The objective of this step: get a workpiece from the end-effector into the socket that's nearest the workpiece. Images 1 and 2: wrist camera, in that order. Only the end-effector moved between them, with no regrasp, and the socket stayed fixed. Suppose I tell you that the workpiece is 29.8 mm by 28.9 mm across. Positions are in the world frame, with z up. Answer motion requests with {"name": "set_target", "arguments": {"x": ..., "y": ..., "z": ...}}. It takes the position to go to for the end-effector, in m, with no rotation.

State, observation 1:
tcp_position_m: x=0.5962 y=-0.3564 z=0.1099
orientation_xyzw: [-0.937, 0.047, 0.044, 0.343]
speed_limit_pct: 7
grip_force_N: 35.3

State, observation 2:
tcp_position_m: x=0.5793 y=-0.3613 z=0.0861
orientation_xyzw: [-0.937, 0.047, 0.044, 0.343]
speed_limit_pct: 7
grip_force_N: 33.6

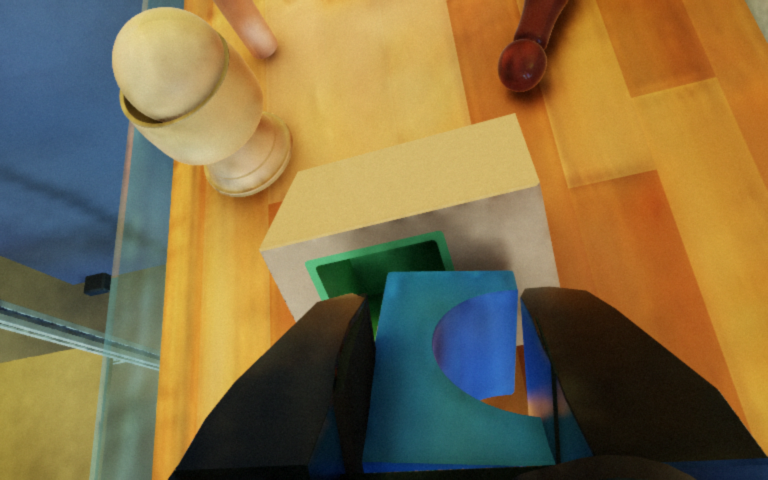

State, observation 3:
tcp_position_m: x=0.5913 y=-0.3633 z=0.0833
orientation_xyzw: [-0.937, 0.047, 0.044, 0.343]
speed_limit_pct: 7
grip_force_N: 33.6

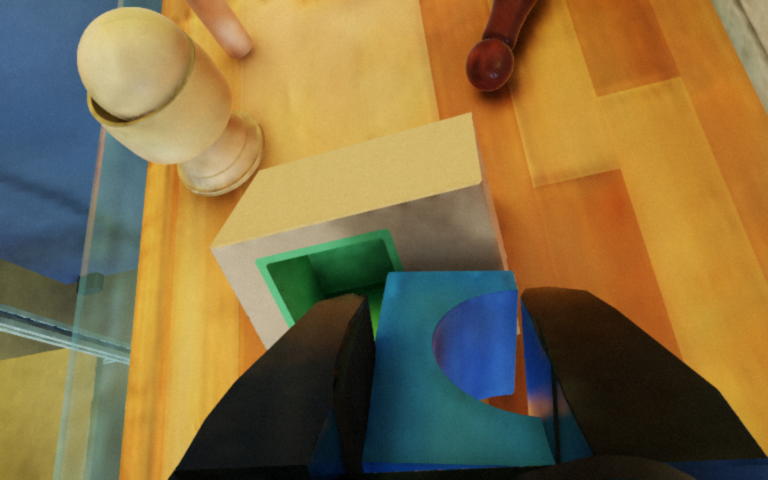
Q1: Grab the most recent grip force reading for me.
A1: 33.6 N
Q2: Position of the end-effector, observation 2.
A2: x=0.5793 y=-0.3613 z=0.0861
